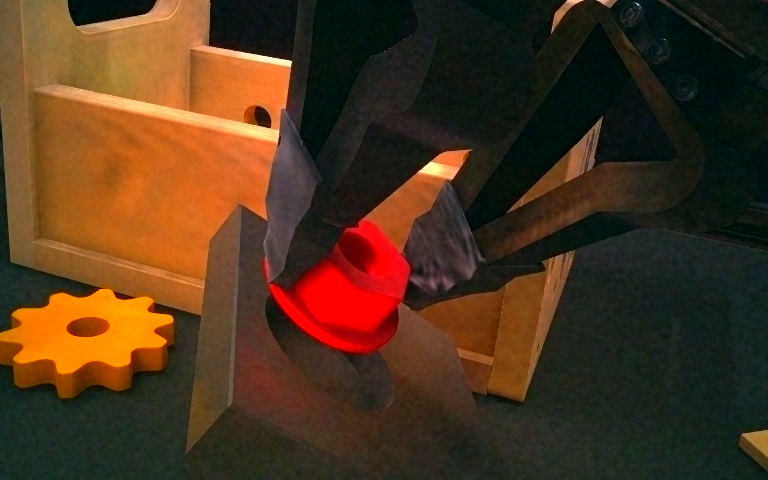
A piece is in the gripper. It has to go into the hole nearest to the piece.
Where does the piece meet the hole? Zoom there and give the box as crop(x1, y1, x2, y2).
crop(180, 90, 490, 400)
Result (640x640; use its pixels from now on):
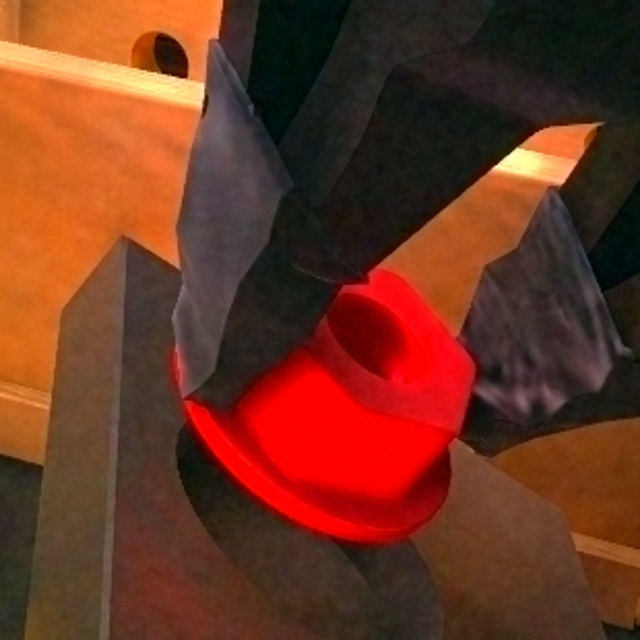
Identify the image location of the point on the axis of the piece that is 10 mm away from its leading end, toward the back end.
(359, 358)
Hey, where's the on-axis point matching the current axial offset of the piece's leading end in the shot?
(372, 467)
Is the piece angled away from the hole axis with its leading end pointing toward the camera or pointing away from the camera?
Away
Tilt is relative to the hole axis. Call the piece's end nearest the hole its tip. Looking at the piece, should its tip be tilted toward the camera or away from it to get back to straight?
toward
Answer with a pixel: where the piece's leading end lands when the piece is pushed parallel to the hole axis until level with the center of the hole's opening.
(252, 483)
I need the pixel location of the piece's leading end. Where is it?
(309, 418)
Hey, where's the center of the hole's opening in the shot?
(314, 531)
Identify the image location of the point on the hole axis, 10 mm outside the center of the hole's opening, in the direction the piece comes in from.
(369, 470)
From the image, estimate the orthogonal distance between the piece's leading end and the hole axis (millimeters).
9 mm
